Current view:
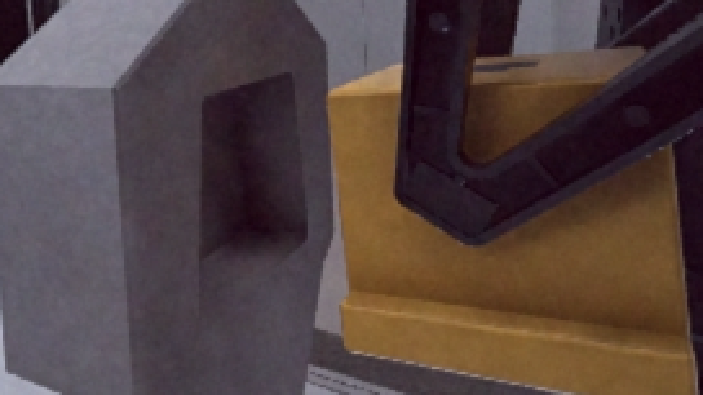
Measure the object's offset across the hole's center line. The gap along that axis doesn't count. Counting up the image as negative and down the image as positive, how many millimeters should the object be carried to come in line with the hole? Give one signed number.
+2.3 mm
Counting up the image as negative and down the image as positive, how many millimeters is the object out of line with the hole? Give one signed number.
-2.3 mm
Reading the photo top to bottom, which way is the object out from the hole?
Toward the top
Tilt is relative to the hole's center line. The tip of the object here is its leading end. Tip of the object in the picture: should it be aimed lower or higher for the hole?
higher
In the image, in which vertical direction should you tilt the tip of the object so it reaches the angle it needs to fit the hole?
Up
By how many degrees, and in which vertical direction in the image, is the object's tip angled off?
4° down
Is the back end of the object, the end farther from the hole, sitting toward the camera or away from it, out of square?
Toward the camera
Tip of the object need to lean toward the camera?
Yes
